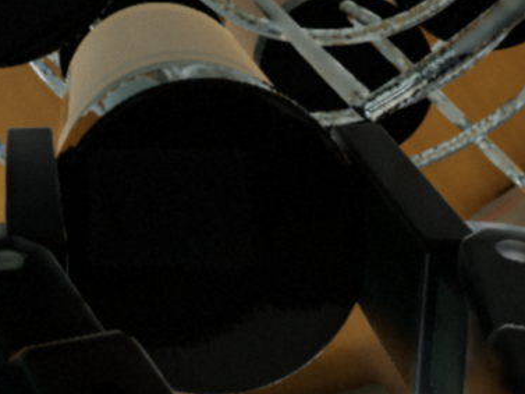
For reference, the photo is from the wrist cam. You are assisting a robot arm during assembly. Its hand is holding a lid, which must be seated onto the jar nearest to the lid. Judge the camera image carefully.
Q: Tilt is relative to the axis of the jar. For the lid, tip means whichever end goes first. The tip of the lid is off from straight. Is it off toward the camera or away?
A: away

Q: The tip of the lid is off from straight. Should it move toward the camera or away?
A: toward

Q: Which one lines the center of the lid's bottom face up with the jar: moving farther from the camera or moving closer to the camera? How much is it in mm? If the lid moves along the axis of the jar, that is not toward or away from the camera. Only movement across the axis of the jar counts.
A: closer, 0.5 mm

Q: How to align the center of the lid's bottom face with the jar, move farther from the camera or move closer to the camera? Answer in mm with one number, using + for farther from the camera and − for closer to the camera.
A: -0.5

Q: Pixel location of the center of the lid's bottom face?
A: [194, 212]

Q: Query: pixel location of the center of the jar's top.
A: [187, 192]

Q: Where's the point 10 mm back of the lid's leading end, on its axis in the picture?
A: [205, 233]

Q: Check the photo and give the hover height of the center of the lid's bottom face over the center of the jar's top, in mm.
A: 8.3 mm

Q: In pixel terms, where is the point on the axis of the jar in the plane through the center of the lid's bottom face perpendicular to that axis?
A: [192, 209]

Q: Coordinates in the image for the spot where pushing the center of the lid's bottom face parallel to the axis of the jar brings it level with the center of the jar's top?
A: [189, 195]
